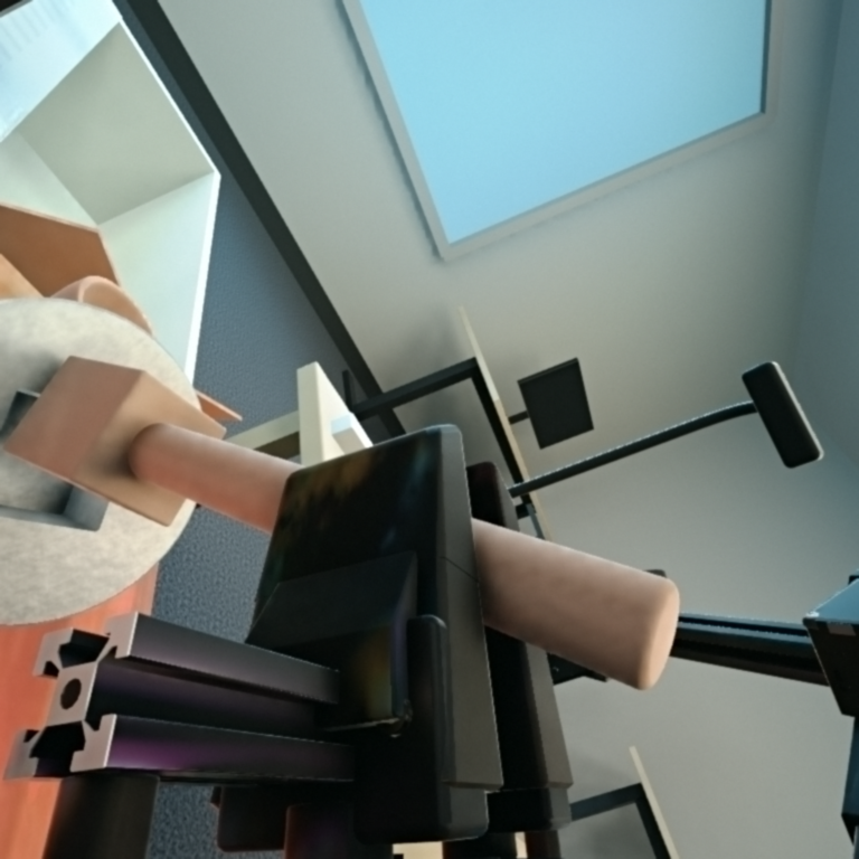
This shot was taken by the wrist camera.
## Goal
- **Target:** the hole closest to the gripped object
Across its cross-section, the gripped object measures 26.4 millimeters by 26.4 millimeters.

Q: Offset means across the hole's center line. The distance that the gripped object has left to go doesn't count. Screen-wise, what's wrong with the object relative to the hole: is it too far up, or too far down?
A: It's too far up on the screen.
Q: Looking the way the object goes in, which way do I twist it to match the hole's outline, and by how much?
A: Counterclockwise, 13°
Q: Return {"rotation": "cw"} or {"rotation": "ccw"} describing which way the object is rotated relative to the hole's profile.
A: {"rotation": "cw"}
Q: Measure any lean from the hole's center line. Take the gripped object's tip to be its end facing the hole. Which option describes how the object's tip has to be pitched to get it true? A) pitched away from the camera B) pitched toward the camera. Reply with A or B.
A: A
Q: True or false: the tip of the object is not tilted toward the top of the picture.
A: False
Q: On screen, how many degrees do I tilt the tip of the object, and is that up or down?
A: 2°, down
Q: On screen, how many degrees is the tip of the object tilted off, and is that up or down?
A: 2°, up
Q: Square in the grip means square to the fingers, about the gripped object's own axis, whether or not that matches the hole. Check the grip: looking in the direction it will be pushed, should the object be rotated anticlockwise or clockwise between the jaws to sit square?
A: It should be rotated anticlockwise between the jaws.
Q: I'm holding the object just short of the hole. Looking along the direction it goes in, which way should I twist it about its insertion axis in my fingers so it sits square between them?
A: Counterclockwise
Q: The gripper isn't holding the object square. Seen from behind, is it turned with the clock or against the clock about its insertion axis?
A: It's turned with the clock.
